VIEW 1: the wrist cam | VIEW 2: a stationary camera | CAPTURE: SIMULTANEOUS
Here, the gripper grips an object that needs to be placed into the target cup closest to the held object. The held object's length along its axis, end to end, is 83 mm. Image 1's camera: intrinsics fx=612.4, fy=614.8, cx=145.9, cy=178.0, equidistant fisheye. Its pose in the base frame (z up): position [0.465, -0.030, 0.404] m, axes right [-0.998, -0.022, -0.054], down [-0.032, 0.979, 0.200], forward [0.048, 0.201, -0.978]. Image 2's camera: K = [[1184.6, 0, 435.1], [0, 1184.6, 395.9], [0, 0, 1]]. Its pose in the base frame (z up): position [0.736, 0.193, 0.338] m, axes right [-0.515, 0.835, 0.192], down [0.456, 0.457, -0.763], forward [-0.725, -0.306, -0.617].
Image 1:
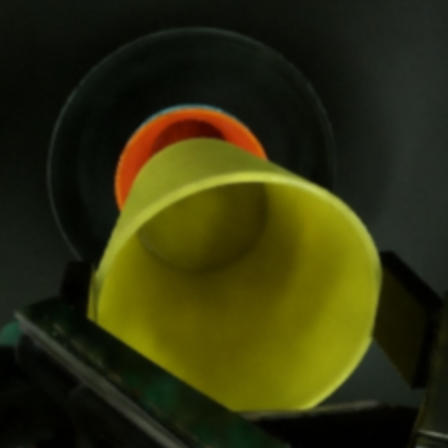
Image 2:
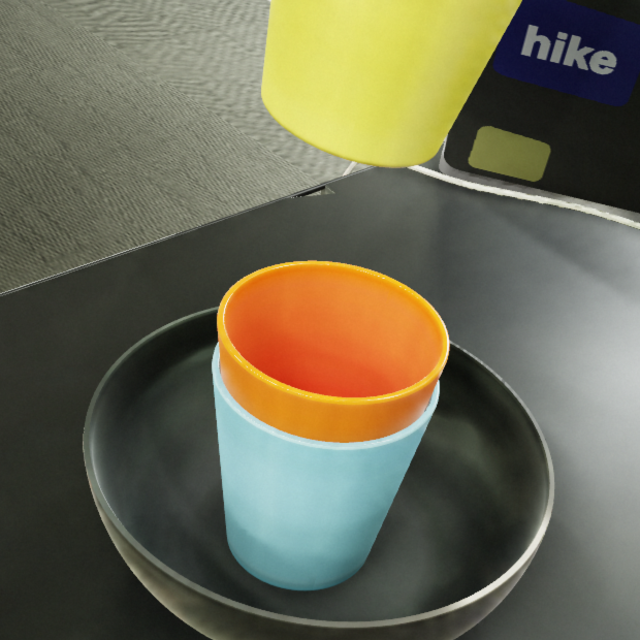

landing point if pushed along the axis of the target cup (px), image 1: (195, 171)
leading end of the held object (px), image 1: (200, 207)
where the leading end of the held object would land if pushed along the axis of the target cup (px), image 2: (318, 315)
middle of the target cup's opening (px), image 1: (193, 187)
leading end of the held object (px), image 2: (350, 121)
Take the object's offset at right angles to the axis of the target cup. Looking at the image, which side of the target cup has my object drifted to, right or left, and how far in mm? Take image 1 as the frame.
Right, 0.8 mm
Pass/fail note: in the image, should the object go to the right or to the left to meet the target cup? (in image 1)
To the left
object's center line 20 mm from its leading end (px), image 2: (369, 59)
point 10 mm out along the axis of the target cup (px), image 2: (340, 301)
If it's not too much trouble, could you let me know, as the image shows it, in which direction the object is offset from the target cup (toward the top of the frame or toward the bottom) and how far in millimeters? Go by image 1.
Toward the top of the frame, 7.6 mm
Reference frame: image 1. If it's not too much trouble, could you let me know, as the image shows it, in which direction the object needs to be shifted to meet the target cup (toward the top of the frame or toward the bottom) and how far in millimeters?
Toward the bottom of the frame, 7.6 mm
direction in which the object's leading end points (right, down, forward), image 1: [-0.05, -0.30, 0.95]
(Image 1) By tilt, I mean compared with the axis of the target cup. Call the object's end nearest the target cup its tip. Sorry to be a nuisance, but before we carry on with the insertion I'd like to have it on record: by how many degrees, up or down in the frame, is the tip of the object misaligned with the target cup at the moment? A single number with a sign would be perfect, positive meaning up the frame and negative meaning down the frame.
+5.8°
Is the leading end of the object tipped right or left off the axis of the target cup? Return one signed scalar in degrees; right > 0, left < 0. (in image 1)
-5.8
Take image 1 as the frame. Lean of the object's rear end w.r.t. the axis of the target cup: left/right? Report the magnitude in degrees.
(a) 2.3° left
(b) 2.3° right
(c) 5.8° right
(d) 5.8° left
c
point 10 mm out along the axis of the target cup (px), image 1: (194, 191)
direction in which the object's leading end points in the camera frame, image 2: [-0.33, 0.76, 0.57]
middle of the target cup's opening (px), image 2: (336, 326)
